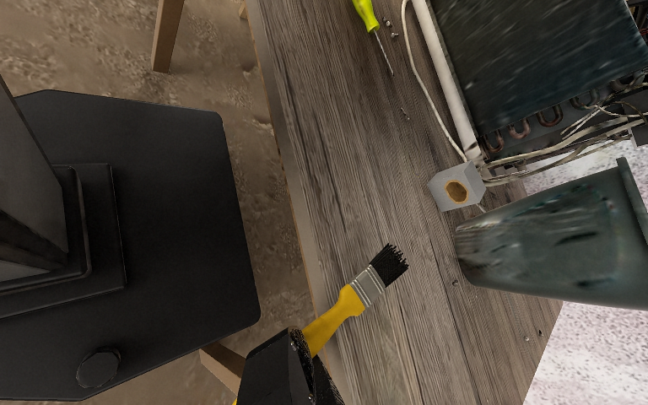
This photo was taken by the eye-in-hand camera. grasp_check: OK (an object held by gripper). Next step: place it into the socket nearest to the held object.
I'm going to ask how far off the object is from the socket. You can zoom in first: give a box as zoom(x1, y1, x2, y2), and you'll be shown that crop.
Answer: zoom(310, 150, 530, 370)
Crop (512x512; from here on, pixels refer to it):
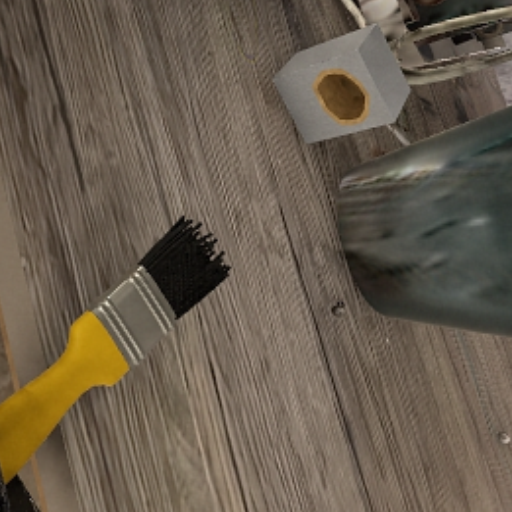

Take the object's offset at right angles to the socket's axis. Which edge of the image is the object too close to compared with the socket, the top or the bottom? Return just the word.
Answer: top

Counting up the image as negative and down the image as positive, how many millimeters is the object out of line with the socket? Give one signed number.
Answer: -12.1 mm

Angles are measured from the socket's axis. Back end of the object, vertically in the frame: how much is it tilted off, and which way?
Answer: 10°, down

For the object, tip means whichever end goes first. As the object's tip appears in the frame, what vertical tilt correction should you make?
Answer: Tip tilted down

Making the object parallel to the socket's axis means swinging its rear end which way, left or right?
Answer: Right

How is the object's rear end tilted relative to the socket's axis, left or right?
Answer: Left

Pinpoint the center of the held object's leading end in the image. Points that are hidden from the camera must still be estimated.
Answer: (207, 243)

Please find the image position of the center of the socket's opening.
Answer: (342, 96)

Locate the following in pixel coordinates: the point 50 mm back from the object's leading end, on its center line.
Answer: (121, 327)

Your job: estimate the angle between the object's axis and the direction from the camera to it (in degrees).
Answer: 59°

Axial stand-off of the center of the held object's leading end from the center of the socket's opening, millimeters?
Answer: 176.0 mm

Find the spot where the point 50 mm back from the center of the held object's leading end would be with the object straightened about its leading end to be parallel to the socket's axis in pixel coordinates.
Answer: (144, 327)

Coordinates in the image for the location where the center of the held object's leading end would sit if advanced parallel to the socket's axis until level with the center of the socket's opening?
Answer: (333, 74)
